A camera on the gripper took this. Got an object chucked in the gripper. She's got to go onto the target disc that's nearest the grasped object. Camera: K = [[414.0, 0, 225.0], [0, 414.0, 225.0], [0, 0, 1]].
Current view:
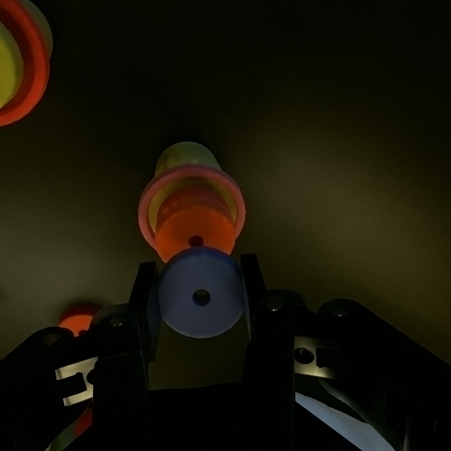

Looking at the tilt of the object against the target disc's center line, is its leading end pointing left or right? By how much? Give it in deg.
Right, 4°

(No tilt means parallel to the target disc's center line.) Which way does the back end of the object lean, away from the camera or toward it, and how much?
Toward the camera, 19 degrees.

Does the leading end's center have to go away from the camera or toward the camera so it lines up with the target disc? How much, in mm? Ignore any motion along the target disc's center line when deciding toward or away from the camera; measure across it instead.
Toward, 9 mm

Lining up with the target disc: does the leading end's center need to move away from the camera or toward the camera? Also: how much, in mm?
Toward, 9 mm
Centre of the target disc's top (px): [196, 242]
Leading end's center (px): [201, 287]
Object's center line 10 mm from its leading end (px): [201, 296]
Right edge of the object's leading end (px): [244, 281]
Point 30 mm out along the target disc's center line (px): [203, 285]
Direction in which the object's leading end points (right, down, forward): [-0.05, -0.23, 0.97]
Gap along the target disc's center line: 21 mm
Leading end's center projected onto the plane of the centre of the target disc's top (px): [197, 257]
